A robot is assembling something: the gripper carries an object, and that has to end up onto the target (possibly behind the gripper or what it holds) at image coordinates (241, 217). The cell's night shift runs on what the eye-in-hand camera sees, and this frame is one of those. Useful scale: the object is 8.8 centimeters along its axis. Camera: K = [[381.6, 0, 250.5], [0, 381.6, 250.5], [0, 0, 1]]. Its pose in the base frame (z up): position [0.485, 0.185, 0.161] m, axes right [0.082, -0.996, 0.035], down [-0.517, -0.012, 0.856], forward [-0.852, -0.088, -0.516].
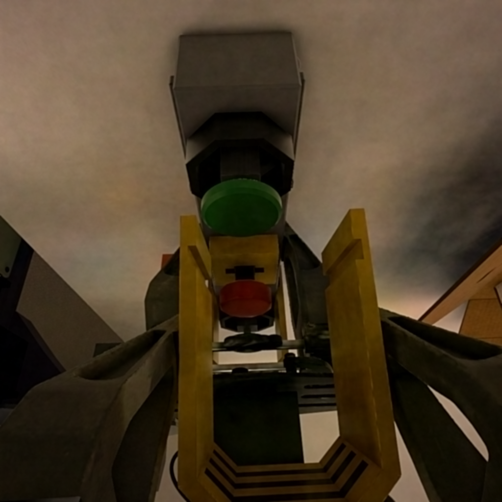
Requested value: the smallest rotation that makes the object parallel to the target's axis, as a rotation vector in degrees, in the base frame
[-2, 14, 0]
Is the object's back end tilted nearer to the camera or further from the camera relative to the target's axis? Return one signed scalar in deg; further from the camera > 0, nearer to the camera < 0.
14
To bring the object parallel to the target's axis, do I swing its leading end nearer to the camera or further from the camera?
further
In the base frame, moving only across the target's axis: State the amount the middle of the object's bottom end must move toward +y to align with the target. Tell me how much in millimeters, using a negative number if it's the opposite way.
10
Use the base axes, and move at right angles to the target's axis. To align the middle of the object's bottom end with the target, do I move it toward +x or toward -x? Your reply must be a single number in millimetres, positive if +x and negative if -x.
-1
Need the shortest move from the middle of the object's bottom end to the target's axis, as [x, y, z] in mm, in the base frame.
[-1.3, 10.1, 0.0]
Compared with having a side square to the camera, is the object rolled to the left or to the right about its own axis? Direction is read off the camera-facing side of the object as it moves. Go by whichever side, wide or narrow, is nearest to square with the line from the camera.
right
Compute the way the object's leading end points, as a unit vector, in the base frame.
[0.25, 0.03, -0.97]
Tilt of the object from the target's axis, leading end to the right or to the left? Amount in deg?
0°
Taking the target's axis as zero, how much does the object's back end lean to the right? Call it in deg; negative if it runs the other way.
0
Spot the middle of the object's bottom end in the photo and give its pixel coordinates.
[268, 236]
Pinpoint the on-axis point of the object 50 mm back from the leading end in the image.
[277, 374]
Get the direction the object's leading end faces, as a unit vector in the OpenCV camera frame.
[-0.04, -0.96, 0.29]
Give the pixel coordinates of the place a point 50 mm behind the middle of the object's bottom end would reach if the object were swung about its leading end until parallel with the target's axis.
[278, 370]
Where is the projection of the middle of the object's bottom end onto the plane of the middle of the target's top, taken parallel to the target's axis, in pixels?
[267, 215]
